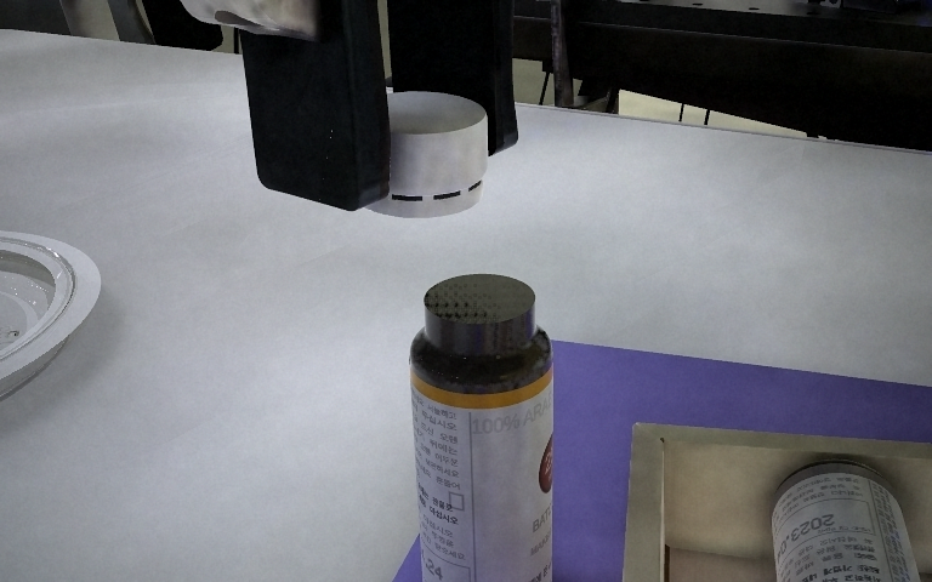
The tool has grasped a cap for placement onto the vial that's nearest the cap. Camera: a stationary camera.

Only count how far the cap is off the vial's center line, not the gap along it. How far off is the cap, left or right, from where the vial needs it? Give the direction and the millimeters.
9.1 mm left
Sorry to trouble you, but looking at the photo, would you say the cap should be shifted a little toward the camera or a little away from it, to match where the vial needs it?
toward
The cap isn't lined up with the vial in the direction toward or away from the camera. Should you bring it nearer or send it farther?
Nearer
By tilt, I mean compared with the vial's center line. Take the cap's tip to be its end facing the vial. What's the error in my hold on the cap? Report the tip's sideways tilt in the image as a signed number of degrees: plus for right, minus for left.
-3.0°
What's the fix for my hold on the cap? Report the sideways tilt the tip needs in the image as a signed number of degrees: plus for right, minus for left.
3.0°
